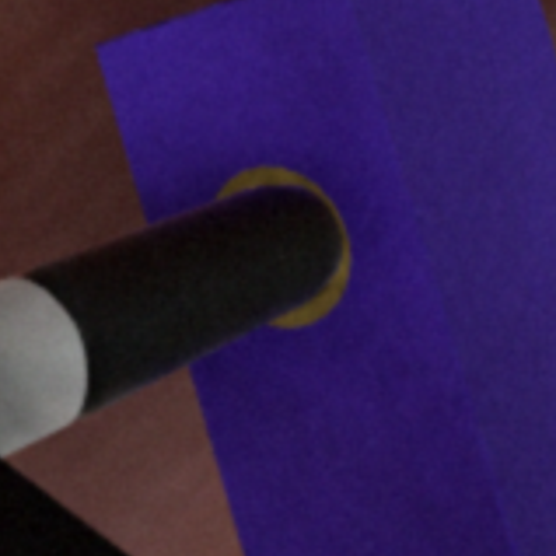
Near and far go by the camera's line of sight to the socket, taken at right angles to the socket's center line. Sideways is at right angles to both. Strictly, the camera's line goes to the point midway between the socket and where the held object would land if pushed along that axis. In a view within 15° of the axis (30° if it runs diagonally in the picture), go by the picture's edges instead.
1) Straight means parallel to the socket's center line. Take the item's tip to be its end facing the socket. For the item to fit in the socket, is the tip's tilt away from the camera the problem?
No

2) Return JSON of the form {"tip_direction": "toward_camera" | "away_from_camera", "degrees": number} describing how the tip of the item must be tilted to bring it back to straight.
{"tip_direction": "away_from_camera", "degrees": 9}

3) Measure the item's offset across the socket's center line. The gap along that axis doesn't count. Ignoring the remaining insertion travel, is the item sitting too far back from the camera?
No.

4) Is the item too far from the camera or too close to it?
Too close to the camera, by 7.6 mm.

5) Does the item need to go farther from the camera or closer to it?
Farther from the camera, by 7.6 mm.
